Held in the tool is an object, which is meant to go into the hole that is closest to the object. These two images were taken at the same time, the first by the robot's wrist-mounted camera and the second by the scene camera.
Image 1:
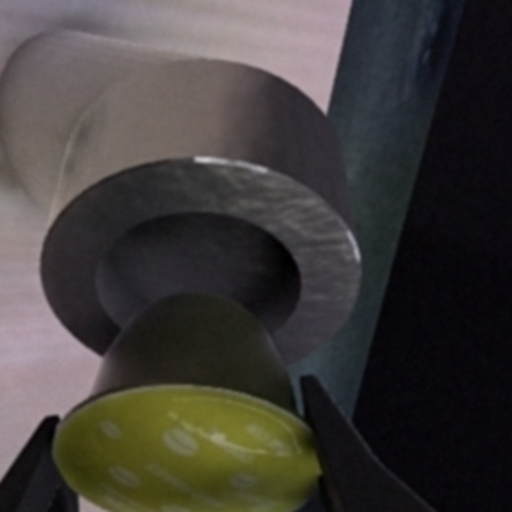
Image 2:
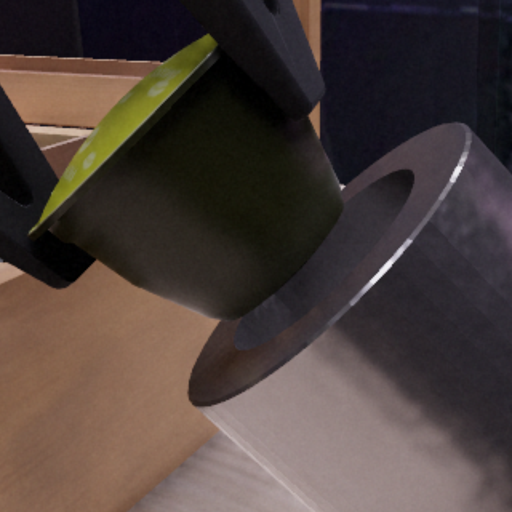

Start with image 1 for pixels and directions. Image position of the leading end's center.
(195, 332)
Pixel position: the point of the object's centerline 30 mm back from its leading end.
(188, 446)
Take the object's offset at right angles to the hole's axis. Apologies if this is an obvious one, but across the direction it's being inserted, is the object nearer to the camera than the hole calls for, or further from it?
further
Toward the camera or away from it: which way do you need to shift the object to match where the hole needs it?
Toward
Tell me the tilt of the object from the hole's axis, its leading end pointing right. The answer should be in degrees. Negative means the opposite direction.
0.6
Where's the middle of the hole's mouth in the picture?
(197, 290)
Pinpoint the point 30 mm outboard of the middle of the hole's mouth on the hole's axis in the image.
(192, 401)
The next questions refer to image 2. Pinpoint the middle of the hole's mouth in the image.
(322, 257)
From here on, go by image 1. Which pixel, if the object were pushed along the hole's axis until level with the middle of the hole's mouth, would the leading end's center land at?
(196, 316)
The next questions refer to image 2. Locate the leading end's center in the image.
(288, 264)
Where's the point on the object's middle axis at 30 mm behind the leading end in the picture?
(162, 141)
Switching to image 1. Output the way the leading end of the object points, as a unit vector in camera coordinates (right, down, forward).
[0.08, -0.74, 0.66]
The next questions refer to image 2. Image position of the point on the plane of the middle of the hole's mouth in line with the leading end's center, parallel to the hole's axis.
(308, 284)
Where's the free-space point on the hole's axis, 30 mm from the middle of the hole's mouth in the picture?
(203, 139)
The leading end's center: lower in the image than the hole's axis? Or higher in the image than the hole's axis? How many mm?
lower, 5.2 mm
